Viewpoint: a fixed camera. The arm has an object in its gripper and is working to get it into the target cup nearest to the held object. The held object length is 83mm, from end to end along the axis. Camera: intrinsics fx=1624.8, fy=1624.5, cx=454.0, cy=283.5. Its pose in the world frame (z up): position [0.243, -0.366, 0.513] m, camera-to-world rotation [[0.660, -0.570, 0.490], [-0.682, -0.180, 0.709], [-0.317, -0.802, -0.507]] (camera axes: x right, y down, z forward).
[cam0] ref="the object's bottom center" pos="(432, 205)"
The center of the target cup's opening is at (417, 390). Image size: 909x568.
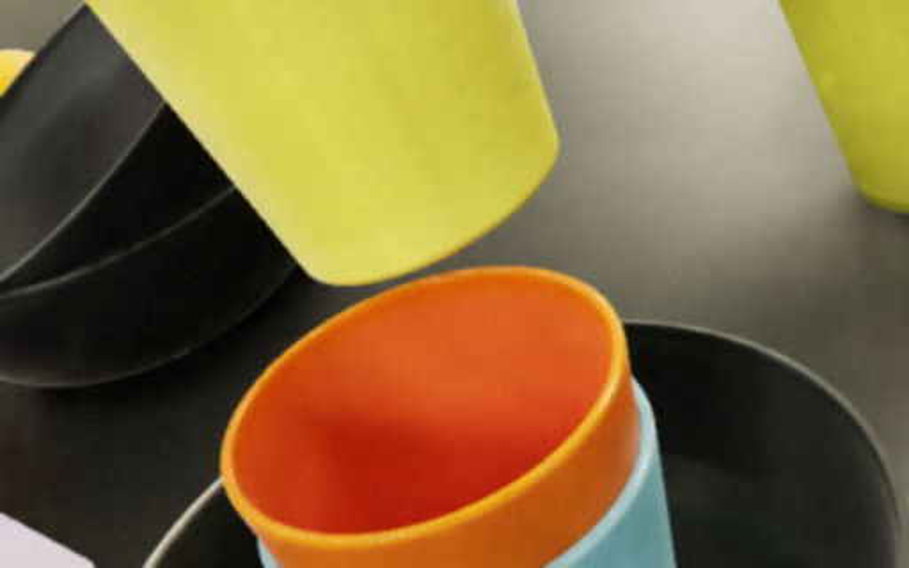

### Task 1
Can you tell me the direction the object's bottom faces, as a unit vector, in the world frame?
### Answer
[0.03, -0.15, -0.99]
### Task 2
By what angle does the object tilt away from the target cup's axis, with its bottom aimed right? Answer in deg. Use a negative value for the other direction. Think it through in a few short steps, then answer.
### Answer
Bottom at (432, 205)
30 mm back along its center line: (361, 72)
If it were straight, that would be at (379, 70)
The difference has a component of 17.6 px left
At about 5.41 px/mm, that's 17.6 / 5.41 = 3.3 mm
Its top leans asin(3.3 / 30) = 6° that way, so its bottom points right
Final answer: 6
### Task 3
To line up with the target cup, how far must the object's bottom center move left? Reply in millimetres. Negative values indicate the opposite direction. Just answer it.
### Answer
15.7
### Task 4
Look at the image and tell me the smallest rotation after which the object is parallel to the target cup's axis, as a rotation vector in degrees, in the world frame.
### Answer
[8, 2, 0]
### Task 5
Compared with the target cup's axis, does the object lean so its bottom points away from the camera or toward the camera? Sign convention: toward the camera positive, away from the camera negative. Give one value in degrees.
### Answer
6
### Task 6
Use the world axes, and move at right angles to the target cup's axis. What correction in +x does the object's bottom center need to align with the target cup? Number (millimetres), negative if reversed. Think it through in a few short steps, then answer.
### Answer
Move right ≈ -15.7 mm, along [0.84, -0.55, 0.00]
Move away from the camera ≈ -31.1 mm, along [0.55, 0.84, 0.00]
x: -15.7 × 0.84 + -31.1 × 0.55 = -30.3 mm
Final answer: -30.3
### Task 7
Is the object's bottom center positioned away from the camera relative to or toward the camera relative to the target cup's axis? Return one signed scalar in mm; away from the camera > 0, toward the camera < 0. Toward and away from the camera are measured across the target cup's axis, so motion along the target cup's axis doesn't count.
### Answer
31.1
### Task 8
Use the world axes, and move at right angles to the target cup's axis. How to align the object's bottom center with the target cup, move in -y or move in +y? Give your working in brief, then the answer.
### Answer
Move right ≈ -15.7 mm, along [0.84, -0.55, 0.00]
Move away from the camera ≈ -31.1 mm, along [0.55, 0.84, 0.00]
y: -15.7 × -0.55 + -31.1 × 0.84 = -17.5 mm
Final answer: -y
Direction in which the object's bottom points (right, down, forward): [0.44, 0.80, 0.41]
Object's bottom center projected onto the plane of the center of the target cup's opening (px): (461, 279)
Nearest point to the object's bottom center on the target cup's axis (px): (384, 312)
